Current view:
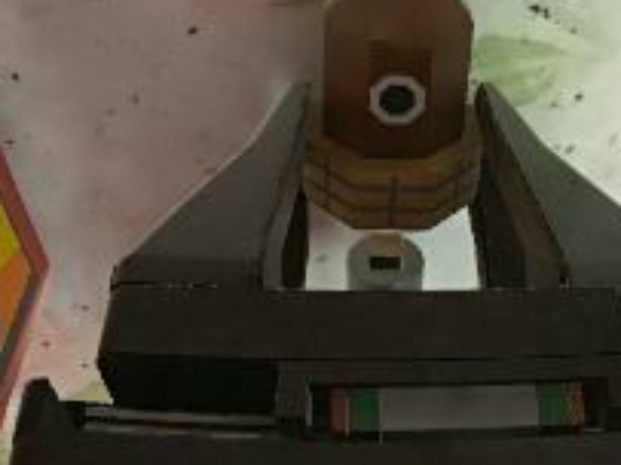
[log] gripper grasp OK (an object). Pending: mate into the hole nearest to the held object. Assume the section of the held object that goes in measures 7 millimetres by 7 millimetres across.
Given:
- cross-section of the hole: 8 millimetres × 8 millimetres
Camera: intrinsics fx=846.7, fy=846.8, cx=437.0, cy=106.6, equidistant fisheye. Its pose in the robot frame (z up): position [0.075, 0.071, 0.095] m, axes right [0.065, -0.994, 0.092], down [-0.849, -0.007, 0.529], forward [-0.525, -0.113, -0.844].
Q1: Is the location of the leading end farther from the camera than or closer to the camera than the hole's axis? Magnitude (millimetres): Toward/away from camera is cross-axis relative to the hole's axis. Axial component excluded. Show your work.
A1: Leading end at (385, 246), hole at (385, 259)
Gap along the axis ≈ 8.8 mm
Pushed straight in, it lands at (384, 274)
Its miss has a component of 15.8 px closer to the camera
Scale that way ≈ 2.86 px/mm
Offset = 15.8 / 2.86 = 5.5 mm
So: closer, 5.5 mm
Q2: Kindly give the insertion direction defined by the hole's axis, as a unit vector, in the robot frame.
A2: [-1.00, 0.00, 0.00]
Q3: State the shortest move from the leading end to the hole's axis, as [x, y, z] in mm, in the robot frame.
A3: [0.0, -0.5, -5.5]
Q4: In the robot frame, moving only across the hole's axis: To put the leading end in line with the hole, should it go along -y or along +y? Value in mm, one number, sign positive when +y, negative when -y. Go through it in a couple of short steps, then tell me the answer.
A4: Move right ≈ 0.1 mm, along [0.00, -1.00, 0.07]
Move farther from the camera ≈ 5.5 mm, along [0.00, -0.07, -1.00]
y: 0.1 × -1.0 + 5.5 × -0.07 = -0.5 mm
So: -0.5
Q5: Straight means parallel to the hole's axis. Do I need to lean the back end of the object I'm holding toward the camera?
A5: Yes.
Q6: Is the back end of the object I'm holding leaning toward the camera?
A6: No.
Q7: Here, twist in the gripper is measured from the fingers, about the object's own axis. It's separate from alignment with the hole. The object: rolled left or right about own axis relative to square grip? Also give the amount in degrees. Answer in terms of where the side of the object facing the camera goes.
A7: Unclear from this view: somewhere between 22° left and 15° right. I'd look again from closer, or from another side.
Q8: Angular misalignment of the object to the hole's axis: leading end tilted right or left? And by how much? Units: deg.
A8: left, 1°
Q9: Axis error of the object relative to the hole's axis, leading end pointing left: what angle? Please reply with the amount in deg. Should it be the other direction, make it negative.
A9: 1
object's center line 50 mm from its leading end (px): (396, 46)
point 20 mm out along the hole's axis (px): (388, 192)
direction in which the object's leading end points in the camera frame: [-0.07, 0.87, 0.49]
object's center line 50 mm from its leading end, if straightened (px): (393, 50)
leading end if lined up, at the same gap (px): (386, 231)
